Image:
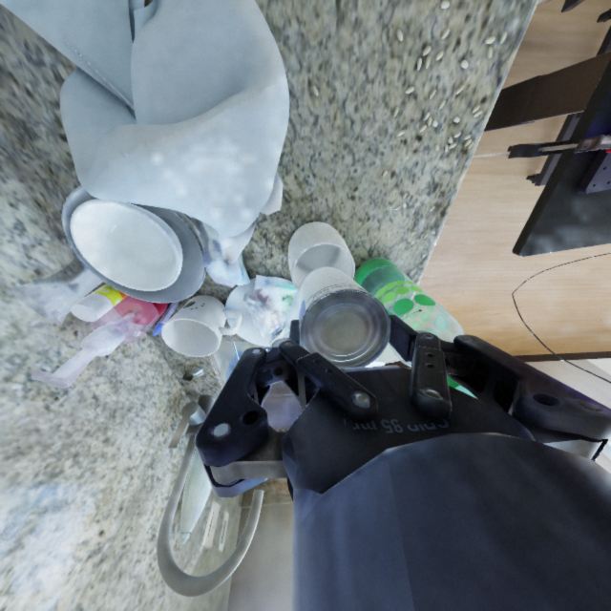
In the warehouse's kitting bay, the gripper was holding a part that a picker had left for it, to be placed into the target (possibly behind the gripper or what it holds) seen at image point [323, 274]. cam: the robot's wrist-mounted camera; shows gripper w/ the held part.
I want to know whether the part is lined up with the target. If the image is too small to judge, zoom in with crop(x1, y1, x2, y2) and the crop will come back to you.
crop(210, 180, 430, 400)
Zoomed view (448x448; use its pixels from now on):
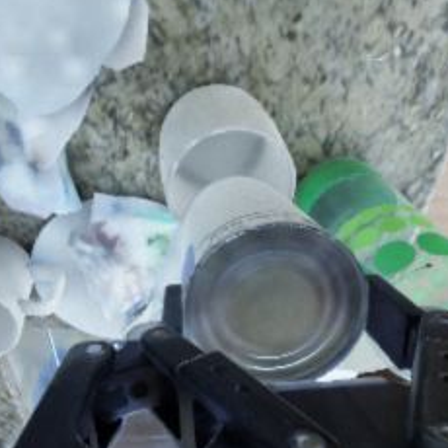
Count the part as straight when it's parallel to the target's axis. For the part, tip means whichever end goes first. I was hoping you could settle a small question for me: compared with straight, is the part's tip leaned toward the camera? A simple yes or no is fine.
No
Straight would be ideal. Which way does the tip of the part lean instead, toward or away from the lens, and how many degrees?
Away from the lens, 15.4°
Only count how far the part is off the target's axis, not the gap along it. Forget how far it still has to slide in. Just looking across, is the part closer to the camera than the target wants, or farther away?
farther away
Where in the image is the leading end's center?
(237, 232)
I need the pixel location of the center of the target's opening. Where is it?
(231, 190)
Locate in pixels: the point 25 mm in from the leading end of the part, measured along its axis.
(243, 244)
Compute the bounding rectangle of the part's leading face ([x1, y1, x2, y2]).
[181, 175, 294, 283]
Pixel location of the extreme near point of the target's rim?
(213, 133)
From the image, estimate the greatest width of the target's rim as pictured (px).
123 px
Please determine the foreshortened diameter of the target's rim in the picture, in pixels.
109 px
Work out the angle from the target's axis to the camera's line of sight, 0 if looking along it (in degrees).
27.8 deg
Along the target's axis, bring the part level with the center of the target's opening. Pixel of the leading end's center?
(233, 217)
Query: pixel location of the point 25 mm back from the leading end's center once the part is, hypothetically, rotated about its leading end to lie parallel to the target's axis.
(244, 253)
